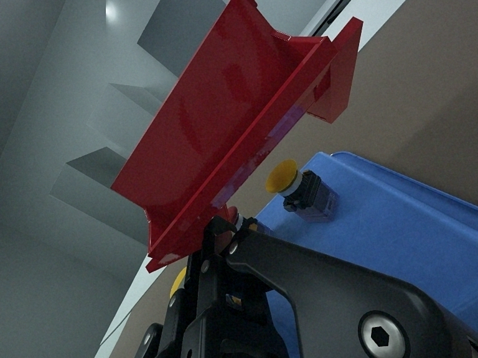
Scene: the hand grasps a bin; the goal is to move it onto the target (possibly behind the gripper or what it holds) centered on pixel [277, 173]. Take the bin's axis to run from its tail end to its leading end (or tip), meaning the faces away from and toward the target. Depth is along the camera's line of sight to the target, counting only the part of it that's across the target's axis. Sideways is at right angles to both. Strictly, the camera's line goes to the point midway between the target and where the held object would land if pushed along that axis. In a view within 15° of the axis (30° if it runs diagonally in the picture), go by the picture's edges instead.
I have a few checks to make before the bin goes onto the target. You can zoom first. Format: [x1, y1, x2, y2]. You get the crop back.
[110, 10, 390, 290]
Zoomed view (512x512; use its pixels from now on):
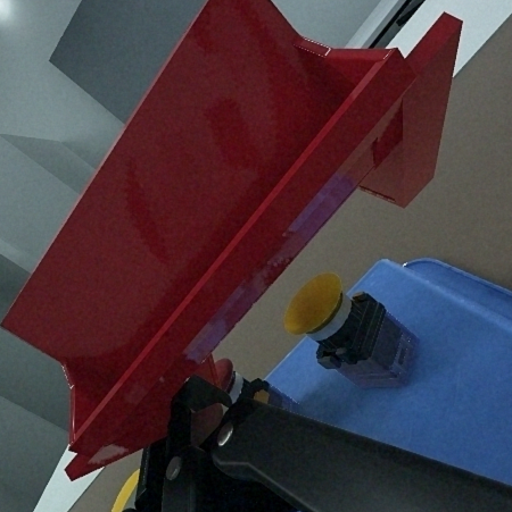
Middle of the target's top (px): [306, 299]
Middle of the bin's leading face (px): [252, 242]
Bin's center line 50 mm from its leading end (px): [169, 178]
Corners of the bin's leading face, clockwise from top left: [279, 135], [436, 178], [206, 421], [175, 269]
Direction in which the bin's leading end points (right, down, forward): [0.74, 0.47, 0.47]
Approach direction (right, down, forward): [0.77, 0.57, 0.28]
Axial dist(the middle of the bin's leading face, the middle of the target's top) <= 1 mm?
No
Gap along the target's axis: 42.2 mm
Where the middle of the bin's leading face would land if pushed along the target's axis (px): [312, 292]
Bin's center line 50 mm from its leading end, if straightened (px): [170, 175]
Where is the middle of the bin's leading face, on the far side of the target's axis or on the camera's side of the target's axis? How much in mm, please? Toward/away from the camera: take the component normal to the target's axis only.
Camera's side, 0.1 mm
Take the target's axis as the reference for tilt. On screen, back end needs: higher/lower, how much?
Higher, 1.7°
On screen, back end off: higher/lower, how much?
Lower, 1.7°
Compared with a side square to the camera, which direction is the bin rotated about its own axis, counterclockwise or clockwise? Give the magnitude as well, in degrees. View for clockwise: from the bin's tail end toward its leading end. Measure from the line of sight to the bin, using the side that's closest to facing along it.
Clockwise, 6.1°
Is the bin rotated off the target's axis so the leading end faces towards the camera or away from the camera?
Away
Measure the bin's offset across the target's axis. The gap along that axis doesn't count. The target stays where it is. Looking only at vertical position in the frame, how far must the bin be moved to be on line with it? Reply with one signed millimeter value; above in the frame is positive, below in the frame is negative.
-4.9 mm
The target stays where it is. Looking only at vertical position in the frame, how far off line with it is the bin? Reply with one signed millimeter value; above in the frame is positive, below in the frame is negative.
+4.9 mm
